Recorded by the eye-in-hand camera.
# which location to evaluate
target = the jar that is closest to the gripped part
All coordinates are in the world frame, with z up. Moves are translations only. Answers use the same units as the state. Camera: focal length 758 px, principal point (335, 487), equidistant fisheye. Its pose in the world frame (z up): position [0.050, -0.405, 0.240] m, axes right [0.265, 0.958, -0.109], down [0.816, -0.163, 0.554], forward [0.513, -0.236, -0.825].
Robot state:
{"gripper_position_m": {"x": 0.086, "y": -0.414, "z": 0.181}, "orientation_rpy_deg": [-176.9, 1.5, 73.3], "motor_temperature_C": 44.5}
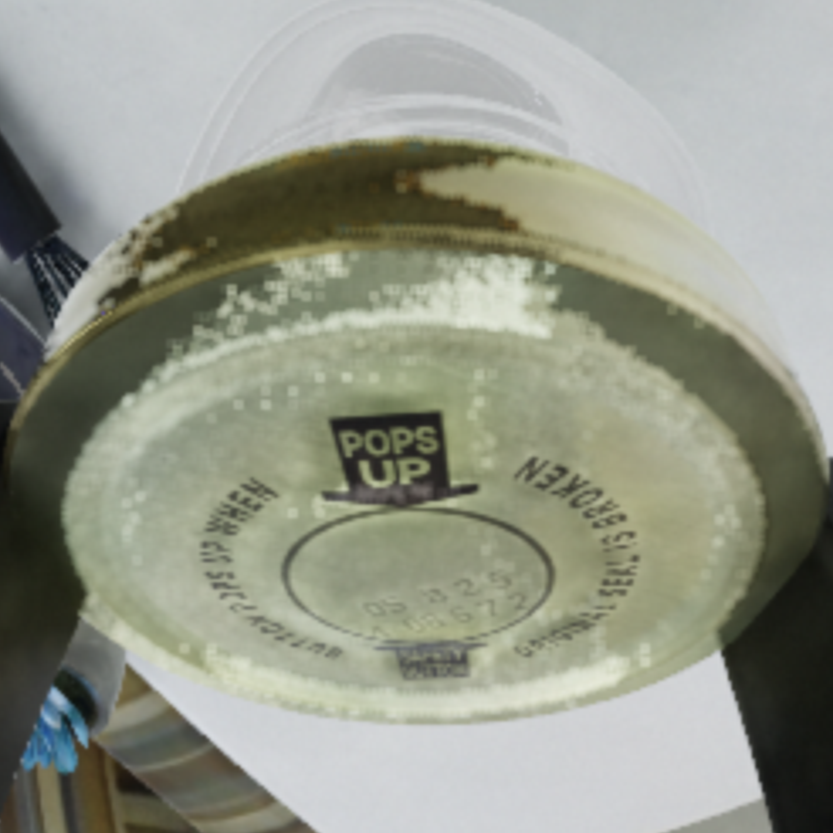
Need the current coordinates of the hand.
{"x": 0.086, "y": -0.414, "z": 0.181}

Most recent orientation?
[-176.9, 1.5, 73.3]

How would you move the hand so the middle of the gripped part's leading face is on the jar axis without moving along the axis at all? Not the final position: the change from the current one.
{"x": 0.000, "y": 0.001, "z": 0.000}
